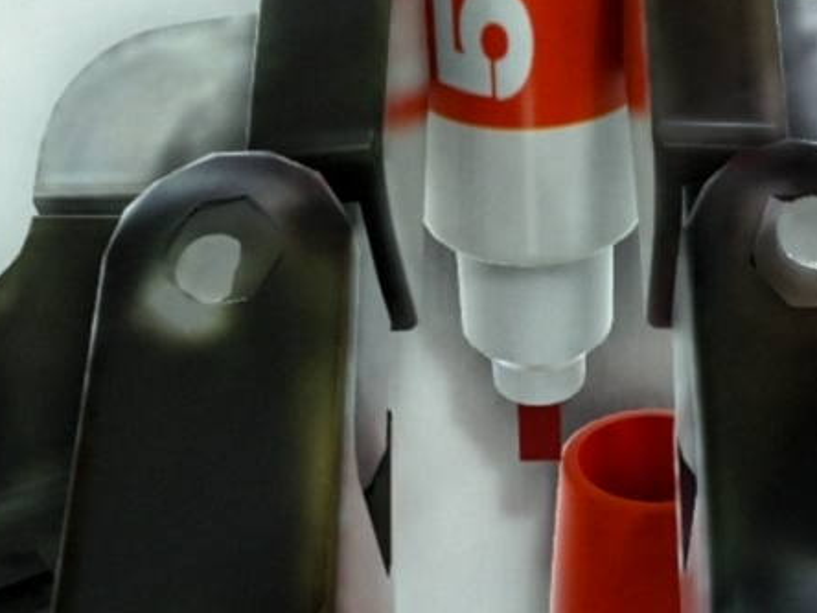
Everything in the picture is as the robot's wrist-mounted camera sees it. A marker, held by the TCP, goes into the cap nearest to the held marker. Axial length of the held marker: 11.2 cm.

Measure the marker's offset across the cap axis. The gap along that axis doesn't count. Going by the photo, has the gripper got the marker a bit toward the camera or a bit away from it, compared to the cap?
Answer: A bit toward the camera, 3.6 mm.
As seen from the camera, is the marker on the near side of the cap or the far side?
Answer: near
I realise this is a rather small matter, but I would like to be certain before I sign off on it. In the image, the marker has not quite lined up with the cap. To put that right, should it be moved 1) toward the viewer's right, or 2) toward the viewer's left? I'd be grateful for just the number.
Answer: 1
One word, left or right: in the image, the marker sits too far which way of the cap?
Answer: left
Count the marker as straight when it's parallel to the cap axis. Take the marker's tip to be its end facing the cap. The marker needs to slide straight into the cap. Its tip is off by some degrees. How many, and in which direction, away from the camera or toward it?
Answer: 4.3 degrees, away from the camera.
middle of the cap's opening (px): [654, 457]
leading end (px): [541, 448]
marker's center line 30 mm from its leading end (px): [527, 93]
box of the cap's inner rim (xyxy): [578, 416, 730, 502]
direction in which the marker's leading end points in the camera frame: [0.03, 0.94, 0.34]
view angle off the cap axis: 57.3°
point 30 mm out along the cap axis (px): [649, 101]
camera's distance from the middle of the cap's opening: 14.3 cm
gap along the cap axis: 3.2 mm
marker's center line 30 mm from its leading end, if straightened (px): [529, 80]
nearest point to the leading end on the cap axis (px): [653, 421]
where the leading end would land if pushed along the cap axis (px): [542, 485]
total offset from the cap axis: 9.5 mm
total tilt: 4.3°
